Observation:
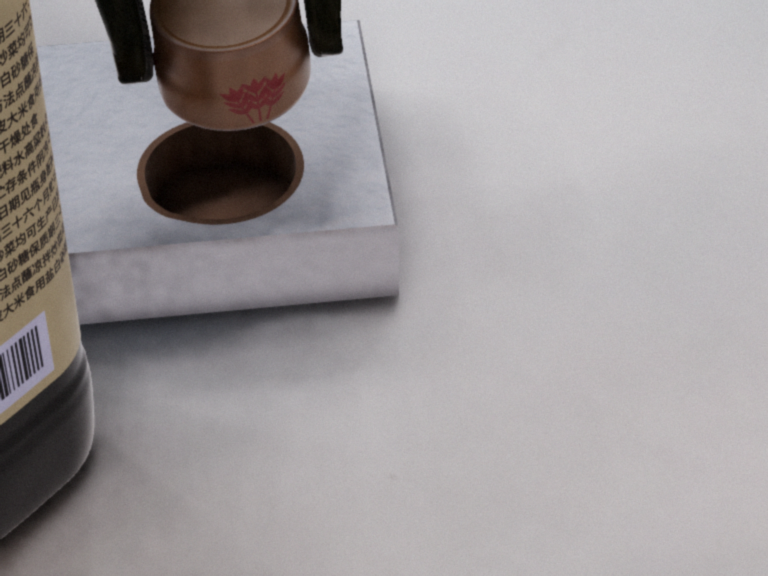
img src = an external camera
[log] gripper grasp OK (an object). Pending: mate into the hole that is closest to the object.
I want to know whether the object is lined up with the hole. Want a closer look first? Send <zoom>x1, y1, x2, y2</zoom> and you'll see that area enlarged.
<zoom>60, 0, 410, 350</zoom>
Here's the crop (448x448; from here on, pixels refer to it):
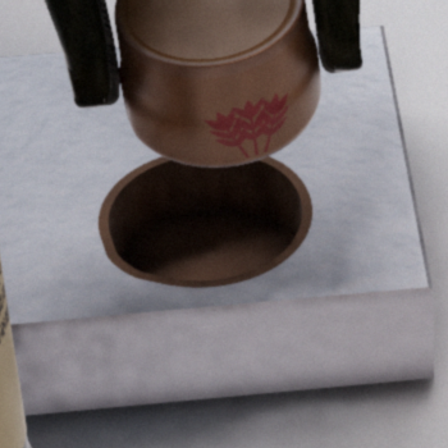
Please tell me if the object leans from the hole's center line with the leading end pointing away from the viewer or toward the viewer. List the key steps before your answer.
If it were straight, the object would be seen about 52° from end-on
It's seen about 48° from end-on
Its top leans 52 - 48 = 4° toward the viewer, so its leading end points away from the viewer
Answer: Away
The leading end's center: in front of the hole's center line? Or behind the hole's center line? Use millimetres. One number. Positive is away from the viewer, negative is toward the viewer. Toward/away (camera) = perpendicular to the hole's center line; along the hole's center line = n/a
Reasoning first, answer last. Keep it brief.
Leading end at (224, 102), hole at (204, 215)
Gap along the axis ≈ 26.7 mm
Pushed straight in, it lands at (233, 221)
Its miss has a component of 7.3 px toward the viewer
Scale that way ≈ 3.65 px/mm
Offset = 7.3 / 3.65 = 2.0 mm
Answer: -2.0
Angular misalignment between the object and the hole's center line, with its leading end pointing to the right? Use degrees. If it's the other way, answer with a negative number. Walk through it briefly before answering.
Leading end at (224, 102)
20 mm back along its center line: (210, 13)
If it were straight, that would be at (216, 6)
The difference has a component of 7.2 px to the left
At about 6.04 px/mm, that's 7.2 / 6.04 = 1.2 mm
Its top leans asin(1.2 / 20) = 3° that way, so its leading end points to the right
Answer: 3
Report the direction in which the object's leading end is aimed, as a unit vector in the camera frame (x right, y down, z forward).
[0.06, 0.66, 0.75]
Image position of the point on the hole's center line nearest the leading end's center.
(194, 97)
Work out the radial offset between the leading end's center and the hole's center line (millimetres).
5.4 mm
